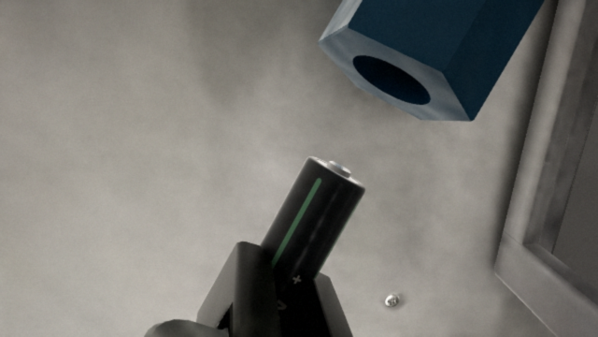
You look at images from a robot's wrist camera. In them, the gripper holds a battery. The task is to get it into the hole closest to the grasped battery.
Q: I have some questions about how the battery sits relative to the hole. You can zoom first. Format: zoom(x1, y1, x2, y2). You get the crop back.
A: zoom(210, 7, 540, 337)
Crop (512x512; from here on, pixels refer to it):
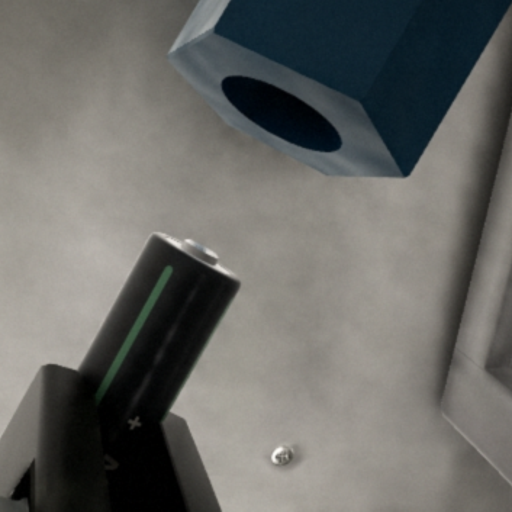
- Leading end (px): (202, 247)
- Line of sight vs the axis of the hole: 72 deg
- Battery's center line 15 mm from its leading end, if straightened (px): (146, 342)
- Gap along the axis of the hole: 20.3 mm
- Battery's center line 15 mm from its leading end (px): (149, 340)
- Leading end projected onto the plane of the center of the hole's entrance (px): (278, 119)
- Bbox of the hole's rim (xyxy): [221, 75, 341, 152]
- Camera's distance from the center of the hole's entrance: 8.5 cm
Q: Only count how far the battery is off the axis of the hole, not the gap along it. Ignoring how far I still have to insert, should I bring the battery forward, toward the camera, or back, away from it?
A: I should bring it forward.
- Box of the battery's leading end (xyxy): [159, 222, 246, 272]
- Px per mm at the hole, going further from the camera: 2.4
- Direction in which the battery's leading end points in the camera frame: [0.48, -0.87, -0.14]
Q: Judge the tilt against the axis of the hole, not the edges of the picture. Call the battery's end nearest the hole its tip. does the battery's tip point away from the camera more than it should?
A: no
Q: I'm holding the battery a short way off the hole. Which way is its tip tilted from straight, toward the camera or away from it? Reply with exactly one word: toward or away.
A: toward
